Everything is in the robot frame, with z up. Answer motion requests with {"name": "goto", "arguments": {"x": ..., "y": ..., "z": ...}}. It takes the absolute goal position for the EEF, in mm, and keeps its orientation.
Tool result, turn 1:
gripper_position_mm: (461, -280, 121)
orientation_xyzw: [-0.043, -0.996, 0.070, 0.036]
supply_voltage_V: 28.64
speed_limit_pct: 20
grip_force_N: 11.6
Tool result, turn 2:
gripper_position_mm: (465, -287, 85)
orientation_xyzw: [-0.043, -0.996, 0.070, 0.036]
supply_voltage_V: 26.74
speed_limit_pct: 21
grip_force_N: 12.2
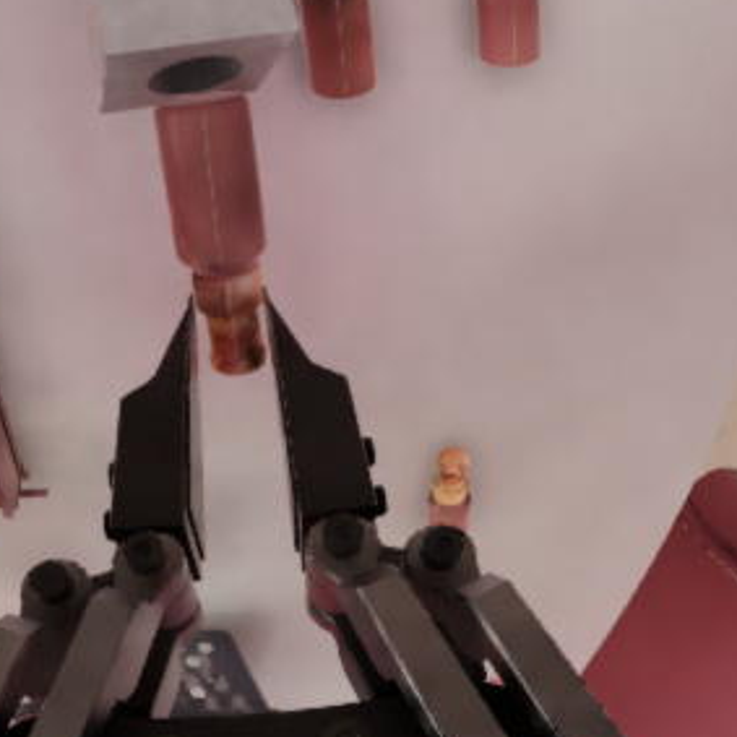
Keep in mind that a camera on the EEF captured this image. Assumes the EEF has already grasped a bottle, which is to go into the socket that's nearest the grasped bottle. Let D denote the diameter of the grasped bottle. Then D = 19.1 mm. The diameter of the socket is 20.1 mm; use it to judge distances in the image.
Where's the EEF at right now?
(465, -287, 85)
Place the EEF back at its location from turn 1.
{"name": "goto", "arguments": {"x": 461, "y": -280, "z": 121}}
